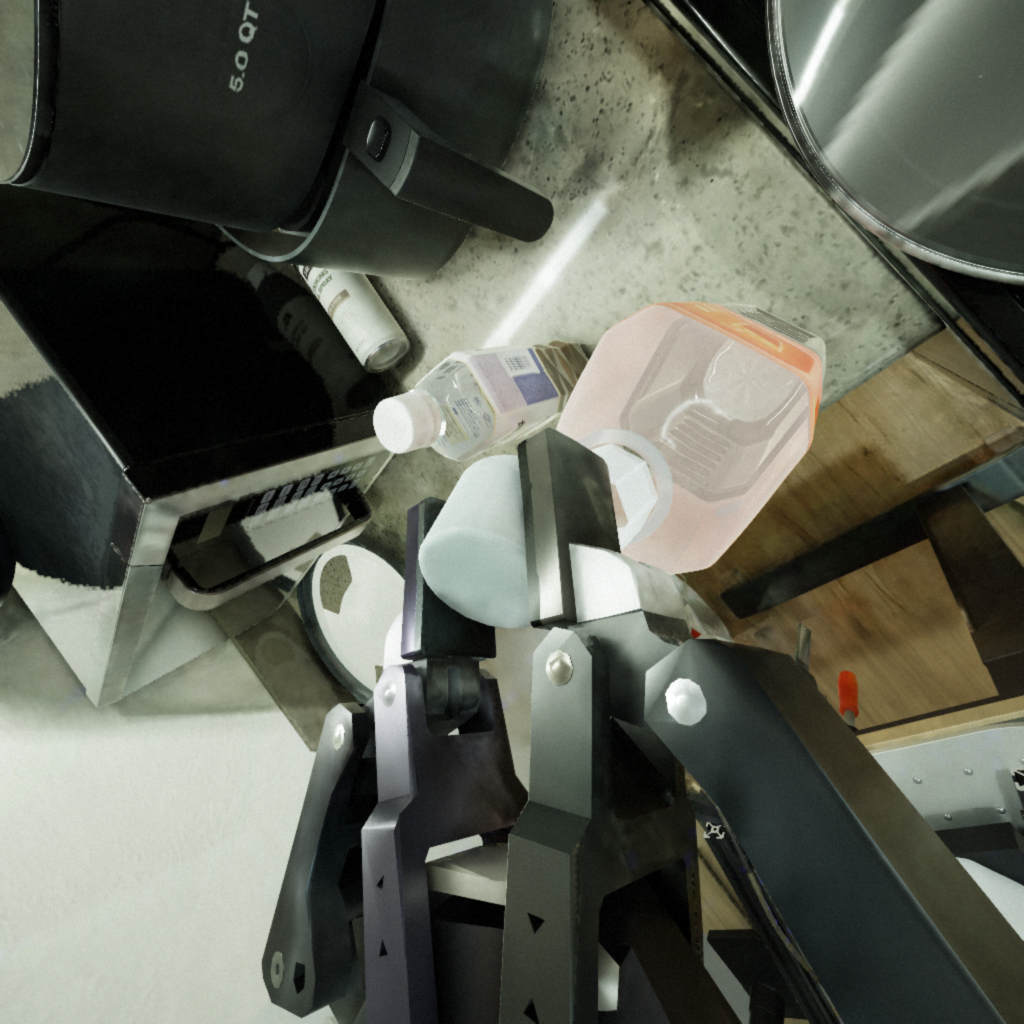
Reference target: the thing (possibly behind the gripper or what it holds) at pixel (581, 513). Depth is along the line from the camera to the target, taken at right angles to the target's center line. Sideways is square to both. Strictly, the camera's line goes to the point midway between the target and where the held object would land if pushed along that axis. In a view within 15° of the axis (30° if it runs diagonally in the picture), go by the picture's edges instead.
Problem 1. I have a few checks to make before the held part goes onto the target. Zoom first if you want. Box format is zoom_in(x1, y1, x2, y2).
zoom_in(360, 340, 680, 660)
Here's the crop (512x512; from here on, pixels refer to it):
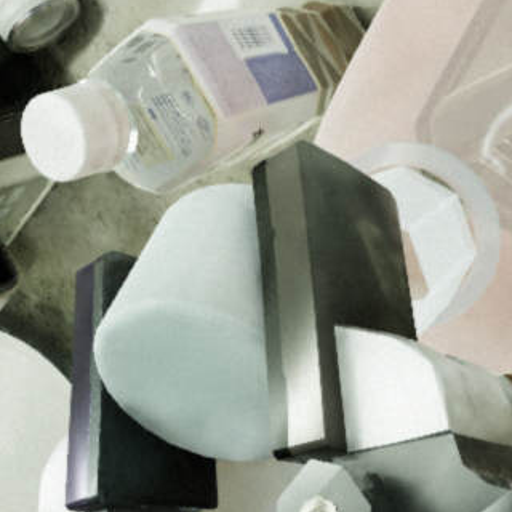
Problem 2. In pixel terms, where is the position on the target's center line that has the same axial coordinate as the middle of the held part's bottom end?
[320, 304]
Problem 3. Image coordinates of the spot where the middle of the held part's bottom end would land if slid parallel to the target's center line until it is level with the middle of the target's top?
[292, 248]
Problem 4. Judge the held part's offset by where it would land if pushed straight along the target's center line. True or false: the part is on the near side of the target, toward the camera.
False
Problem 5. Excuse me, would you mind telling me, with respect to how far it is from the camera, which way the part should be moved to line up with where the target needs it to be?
Nearer the camera
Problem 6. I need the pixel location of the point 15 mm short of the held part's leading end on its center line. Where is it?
[222, 345]
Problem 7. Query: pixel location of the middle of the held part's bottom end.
[255, 272]
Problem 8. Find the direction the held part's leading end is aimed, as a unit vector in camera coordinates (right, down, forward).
[0.30, -0.65, 0.70]
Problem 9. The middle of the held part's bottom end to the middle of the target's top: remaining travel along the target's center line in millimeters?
11.6 mm
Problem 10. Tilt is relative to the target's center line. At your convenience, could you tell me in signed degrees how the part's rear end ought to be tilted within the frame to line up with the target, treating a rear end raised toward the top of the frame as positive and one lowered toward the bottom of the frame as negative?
+23°
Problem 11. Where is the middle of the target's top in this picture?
[354, 276]
